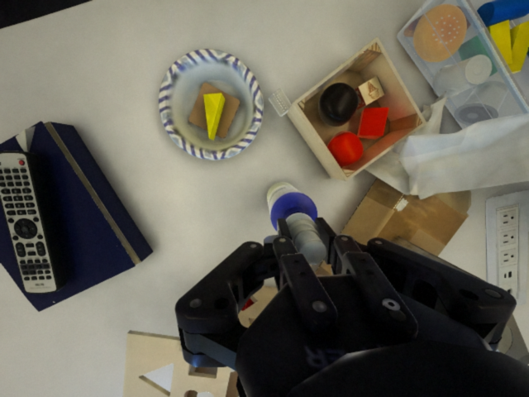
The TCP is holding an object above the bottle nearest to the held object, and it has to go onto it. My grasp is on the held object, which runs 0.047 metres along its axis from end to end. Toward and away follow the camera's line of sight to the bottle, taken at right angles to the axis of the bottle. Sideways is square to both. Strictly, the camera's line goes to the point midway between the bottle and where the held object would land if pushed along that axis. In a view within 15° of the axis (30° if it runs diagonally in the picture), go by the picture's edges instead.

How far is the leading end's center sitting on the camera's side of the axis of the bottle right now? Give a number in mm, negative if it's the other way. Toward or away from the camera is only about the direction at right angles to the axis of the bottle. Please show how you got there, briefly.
Leading end at [298, 228], bottle at [297, 220]
Gap along the axis ≈ 21.9 mm
Pushed straight on, it lands at [294, 220]
Its miss has a component of 1.5 px nearer to the camera
Scale that way ≈ 0.98 px/mm
Offset = 1.5 / 0.98 = 1.5 mm
=> +1.5
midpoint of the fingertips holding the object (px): [299, 228]
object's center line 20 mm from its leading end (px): [303, 236]
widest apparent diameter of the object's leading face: 32 px
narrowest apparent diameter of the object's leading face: 30 px
